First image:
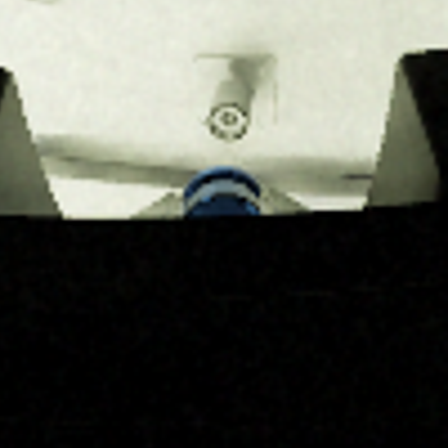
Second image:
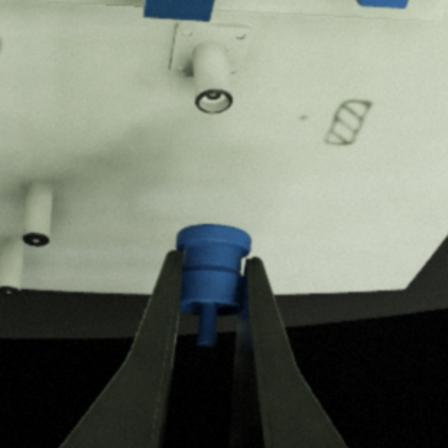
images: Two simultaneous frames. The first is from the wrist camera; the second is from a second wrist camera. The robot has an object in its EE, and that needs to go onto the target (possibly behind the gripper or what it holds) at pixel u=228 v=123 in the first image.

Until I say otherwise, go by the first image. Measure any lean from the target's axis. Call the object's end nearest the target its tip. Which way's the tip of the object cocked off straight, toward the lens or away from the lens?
Away
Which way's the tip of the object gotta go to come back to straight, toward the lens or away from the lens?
Toward
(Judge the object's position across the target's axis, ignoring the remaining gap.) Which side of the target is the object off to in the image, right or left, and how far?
Right, 2 mm
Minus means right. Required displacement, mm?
2 mm
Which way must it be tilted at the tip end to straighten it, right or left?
right
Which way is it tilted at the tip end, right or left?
left
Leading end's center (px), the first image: [223, 203]
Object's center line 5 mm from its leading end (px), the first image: [223, 213]
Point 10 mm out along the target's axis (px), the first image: [223, 144]
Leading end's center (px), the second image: [214, 235]
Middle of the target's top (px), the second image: [214, 102]
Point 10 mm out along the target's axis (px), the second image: [217, 139]
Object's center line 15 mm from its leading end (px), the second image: [208, 309]
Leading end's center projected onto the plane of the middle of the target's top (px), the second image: [204, 102]
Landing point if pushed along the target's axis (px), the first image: [238, 124]
